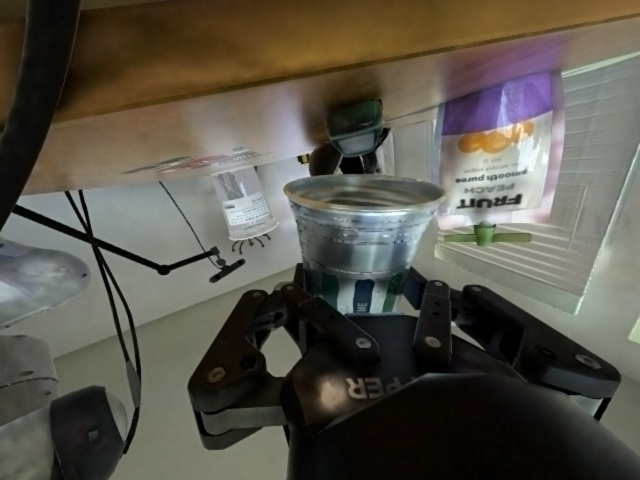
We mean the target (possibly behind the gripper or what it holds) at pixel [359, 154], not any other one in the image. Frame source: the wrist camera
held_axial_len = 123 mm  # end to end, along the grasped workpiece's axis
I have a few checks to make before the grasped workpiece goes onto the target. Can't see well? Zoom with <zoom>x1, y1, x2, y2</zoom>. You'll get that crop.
<zoom>240, 80, 470, 310</zoom>
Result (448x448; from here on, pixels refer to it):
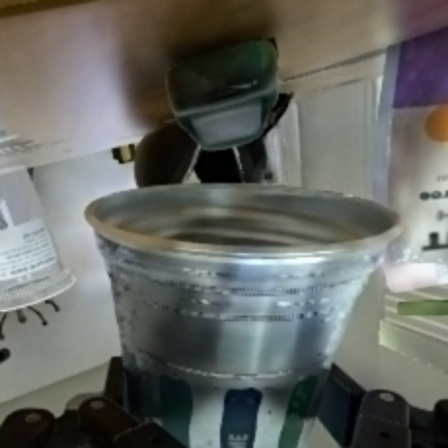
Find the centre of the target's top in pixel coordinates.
(232, 145)
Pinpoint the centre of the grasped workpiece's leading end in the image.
(233, 203)
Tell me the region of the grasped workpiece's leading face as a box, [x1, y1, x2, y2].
[84, 181, 405, 248]
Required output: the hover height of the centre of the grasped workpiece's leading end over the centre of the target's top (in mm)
17.3
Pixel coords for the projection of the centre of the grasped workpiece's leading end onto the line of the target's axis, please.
(239, 203)
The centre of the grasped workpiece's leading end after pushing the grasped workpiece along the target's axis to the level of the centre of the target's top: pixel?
(225, 146)
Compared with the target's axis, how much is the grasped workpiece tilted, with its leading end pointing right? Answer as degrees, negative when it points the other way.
12.9
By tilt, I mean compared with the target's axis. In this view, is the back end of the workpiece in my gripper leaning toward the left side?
Yes
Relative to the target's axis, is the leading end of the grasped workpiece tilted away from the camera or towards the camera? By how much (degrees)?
1.7° towards
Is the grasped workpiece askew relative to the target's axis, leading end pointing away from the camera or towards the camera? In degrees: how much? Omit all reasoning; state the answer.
1.7° towards
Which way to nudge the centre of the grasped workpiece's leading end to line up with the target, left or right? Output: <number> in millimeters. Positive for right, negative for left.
1.8
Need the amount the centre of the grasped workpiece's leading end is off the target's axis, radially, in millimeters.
2.9
